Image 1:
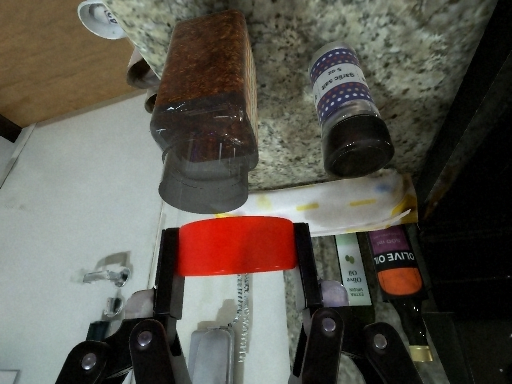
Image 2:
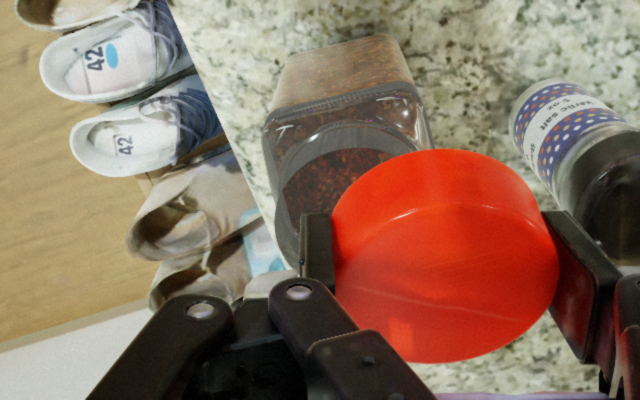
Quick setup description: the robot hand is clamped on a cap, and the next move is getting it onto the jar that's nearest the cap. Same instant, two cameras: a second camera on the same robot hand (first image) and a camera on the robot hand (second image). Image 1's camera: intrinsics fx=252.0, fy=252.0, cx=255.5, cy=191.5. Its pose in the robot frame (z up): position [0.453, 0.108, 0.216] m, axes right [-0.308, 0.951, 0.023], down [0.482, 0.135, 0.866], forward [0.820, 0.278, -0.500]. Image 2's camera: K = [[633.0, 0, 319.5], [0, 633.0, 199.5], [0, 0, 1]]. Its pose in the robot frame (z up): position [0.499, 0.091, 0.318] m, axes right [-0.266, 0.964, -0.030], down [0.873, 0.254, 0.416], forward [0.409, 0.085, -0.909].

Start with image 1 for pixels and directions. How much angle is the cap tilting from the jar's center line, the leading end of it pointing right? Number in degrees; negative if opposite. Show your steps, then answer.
Leading end at [237, 226]
20 mm back along its center line: [238, 268]
If it were straight, that would be at [236, 266]
The difference has a component of 2.8 px right
At about 2.12 px/mm, that's 2.8 / 2.12 = 1.3 mm
Its rear end leans asin(1.3 / 20) = 4° that way, so its leading end points left
Answer: -4

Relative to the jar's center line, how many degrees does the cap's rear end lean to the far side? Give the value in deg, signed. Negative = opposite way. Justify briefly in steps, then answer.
Leading end at [237, 226]
20 mm back along its center line: [238, 268]
If it were straight, that would be at [236, 266]
The difference has a component of 2.5 px to the far side
At about 0.54 px/mm, that's 2.5 / 0.54 = 4.6 mm
Its rear end leans asin(4.6 / 20) = 13° that way, so its leading end points to the near side
Answer: 13

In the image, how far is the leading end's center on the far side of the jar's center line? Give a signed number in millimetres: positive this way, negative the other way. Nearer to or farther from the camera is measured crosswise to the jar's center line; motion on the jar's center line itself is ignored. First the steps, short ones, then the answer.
Image 1: leading end at [237, 226], jar at [204, 195]
Image 2: leading end at [430, 234], jar at [356, 225]
Let g be the gap along the axis, d the offset away from image 1's camera, and s the offset to the right in image 1
s ≈ 18.0 mm
In image 1 it looks 13.9 mm out along the axis: 0.88 g + 0.48 d - 0.03 s = 13.9
In image 2 it looks 3.3 mm out along the axis: 0.45 g + 0.88 d + 0.15 s = 3.3
Solving: g = 22.2 mm, d = -10.7 mm
Answer: -10.7

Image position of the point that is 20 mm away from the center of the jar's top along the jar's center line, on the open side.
[201, 228]

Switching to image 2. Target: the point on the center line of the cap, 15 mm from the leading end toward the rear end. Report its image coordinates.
[439, 274]

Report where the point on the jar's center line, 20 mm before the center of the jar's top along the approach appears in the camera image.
[357, 258]

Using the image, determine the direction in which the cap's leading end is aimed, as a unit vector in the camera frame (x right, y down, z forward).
[-0.01, -0.62, 0.79]

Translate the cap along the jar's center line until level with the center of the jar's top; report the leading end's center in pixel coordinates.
[420, 199]

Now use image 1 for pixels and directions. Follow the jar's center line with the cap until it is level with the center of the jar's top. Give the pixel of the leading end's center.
[237, 188]

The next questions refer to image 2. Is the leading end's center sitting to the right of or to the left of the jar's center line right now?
Right

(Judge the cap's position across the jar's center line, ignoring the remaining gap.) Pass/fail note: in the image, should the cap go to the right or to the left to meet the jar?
To the left

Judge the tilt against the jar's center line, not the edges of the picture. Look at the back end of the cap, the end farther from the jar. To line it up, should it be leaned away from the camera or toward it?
Toward it

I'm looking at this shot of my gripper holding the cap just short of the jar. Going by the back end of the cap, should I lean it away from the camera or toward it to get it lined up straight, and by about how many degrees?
Toward the camera, 14°
